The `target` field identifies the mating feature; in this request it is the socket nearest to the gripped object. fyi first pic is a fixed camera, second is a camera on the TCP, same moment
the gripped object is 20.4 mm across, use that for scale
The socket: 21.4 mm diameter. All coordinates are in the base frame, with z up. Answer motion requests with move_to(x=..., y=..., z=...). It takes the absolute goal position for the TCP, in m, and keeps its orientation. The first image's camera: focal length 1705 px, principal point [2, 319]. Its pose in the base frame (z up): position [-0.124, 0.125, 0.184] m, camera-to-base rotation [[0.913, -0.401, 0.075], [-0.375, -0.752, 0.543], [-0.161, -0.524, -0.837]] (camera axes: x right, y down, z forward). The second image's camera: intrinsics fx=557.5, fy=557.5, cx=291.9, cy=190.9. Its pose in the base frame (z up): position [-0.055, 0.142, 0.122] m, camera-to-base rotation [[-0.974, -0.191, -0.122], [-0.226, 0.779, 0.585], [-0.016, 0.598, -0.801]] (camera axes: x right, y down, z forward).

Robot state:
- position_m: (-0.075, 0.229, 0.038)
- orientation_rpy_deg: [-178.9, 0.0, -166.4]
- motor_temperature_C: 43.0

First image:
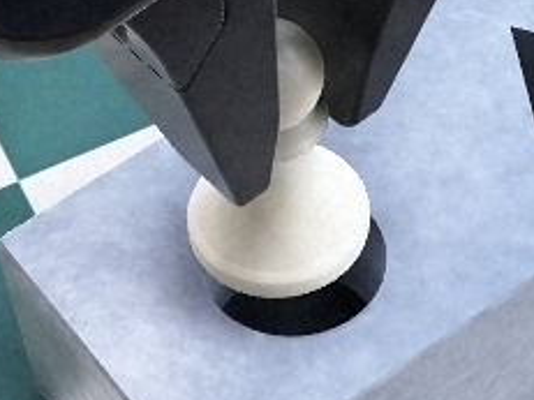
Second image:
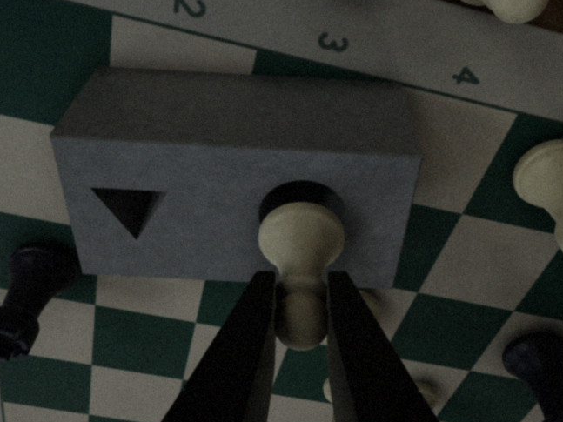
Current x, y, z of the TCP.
(-0.075, 0.229, 0.038)

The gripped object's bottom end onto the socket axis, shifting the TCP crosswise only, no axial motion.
move_to(x=-0.075, y=0.226, z=0.038)
